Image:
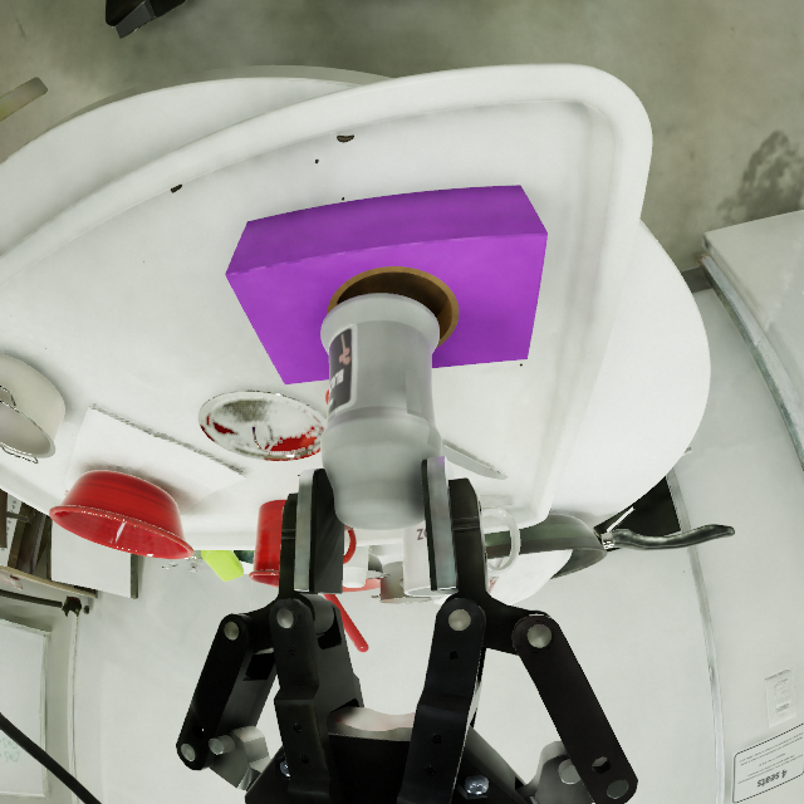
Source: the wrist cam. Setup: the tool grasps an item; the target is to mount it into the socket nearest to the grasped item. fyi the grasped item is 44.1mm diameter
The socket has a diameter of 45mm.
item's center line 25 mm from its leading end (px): (380, 389)
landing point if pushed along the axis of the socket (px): (380, 322)

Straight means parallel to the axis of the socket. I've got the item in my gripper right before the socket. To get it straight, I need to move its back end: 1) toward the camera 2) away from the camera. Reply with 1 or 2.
1
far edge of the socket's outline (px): (393, 356)

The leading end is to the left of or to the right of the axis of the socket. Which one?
left
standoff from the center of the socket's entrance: 4.9 mm
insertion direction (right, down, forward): [-0.04, -0.83, 0.56]
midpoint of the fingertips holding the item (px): (380, 472)
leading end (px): (380, 332)
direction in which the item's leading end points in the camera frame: [-0.03, -0.88, 0.48]
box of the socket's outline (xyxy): [333, 272, 452, 356]
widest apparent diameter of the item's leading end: 118 px
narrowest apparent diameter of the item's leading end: 73 px
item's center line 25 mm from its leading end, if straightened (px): (381, 386)
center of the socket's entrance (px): (393, 318)
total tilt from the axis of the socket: 5°
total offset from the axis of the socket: 5.5 mm
